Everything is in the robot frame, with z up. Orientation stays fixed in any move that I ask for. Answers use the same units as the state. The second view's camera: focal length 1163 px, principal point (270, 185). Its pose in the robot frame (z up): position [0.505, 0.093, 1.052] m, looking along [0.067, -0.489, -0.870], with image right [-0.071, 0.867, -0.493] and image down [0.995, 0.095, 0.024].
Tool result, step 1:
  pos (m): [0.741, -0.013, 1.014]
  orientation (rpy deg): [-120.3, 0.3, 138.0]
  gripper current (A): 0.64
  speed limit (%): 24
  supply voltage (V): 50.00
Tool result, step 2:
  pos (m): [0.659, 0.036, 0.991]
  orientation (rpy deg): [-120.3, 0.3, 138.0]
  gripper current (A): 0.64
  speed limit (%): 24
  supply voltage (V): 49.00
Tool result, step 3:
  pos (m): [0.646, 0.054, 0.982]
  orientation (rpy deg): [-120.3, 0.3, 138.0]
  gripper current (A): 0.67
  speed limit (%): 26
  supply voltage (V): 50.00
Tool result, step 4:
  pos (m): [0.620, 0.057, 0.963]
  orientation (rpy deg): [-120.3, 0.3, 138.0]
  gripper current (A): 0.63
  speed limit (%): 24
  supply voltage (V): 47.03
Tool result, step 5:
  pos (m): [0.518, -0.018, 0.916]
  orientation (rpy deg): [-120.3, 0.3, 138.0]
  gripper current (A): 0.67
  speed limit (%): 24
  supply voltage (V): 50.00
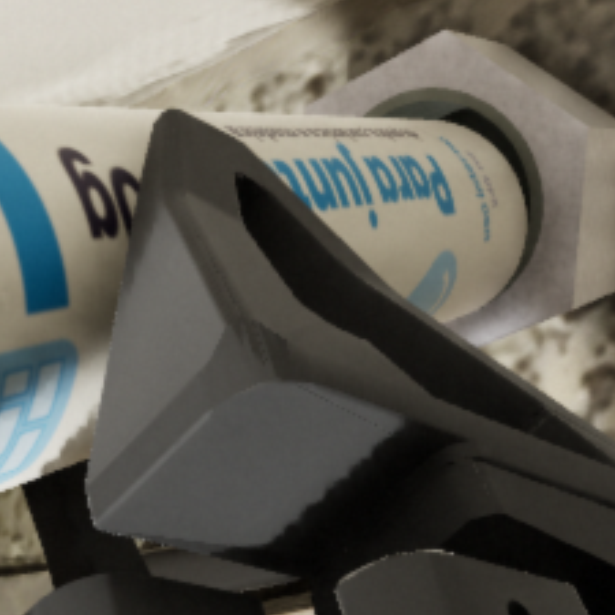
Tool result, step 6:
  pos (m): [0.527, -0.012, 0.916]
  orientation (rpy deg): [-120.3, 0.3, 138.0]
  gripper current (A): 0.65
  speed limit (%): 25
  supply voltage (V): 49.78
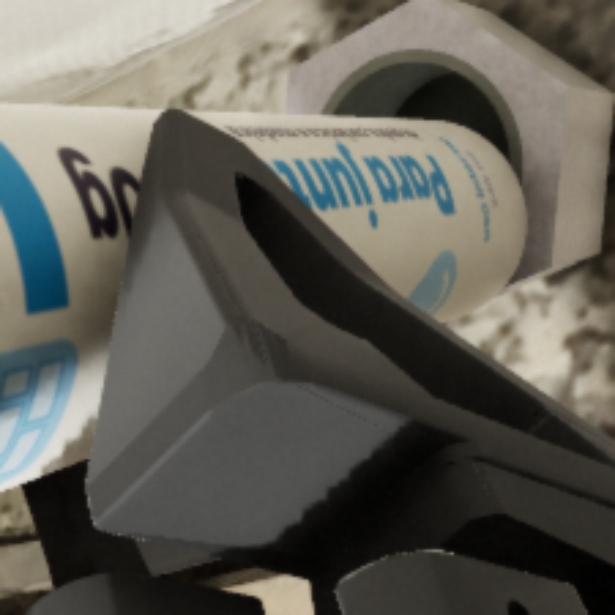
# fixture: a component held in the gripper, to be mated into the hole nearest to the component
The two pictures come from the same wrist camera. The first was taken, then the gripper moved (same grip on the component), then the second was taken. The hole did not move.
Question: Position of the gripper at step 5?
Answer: [0.518, -0.018, 0.916]
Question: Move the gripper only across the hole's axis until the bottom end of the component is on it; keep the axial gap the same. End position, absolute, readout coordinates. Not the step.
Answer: [0.514, -0.019, 0.916]
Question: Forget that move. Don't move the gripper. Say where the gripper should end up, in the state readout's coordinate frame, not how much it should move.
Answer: [0.527, -0.012, 0.916]
